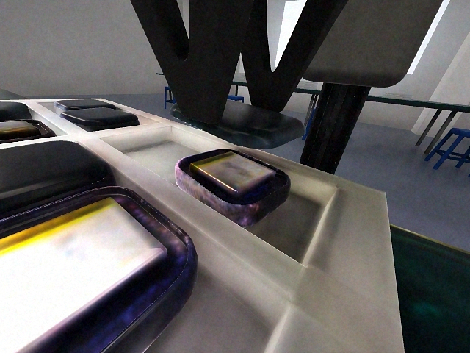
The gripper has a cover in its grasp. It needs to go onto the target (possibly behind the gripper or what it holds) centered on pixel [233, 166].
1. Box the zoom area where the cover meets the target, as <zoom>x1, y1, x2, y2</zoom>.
<zoom>130, 0, 360, 230</zoom>
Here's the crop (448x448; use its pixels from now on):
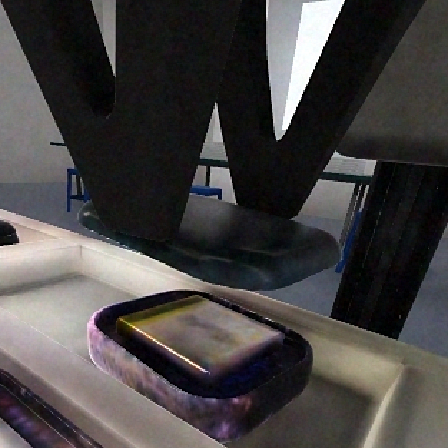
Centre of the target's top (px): (201, 323)
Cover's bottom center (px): (209, 236)
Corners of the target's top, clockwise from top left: (113, 316), (196, 291), (288, 330), (208, 374)
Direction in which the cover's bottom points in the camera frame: [-0.13, 0.84, 0.53]
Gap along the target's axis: 19 mm
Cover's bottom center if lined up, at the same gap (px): (209, 236)
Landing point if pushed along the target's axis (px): (201, 323)

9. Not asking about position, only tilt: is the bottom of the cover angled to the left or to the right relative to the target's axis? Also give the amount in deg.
Left, 2.5°

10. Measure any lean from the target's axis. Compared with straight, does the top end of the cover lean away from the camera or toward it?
toward

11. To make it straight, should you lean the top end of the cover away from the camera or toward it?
away

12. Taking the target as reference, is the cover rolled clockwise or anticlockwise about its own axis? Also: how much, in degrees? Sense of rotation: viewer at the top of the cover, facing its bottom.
Anticlockwise, 2.6°

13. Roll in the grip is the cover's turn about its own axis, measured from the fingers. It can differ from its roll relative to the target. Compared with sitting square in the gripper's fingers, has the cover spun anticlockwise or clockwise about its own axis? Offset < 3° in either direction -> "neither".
neither
